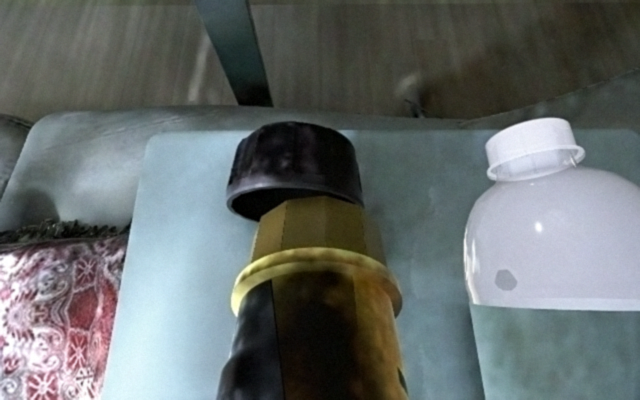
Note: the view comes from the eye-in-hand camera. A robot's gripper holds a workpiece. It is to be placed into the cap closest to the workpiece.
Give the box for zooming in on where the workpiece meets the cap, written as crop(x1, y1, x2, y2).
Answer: crop(180, 120, 460, 400)
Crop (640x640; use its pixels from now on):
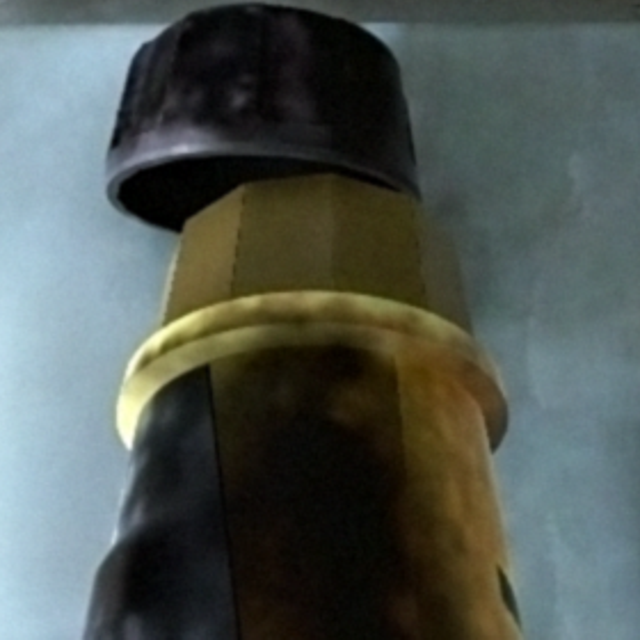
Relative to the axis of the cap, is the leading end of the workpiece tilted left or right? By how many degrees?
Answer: 1 degree right
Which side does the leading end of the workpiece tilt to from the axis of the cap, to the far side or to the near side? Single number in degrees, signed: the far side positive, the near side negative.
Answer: 28
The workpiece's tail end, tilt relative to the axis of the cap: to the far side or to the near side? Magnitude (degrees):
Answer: 28 degrees to the near side
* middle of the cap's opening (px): [264, 209]
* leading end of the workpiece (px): [314, 279]
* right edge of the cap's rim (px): [406, 213]
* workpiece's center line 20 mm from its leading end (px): [313, 394]
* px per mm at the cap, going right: 6.0
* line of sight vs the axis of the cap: 73 degrees
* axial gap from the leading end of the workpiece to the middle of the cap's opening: 12 mm
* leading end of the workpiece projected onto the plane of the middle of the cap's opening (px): [315, 210]
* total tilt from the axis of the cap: 28 degrees
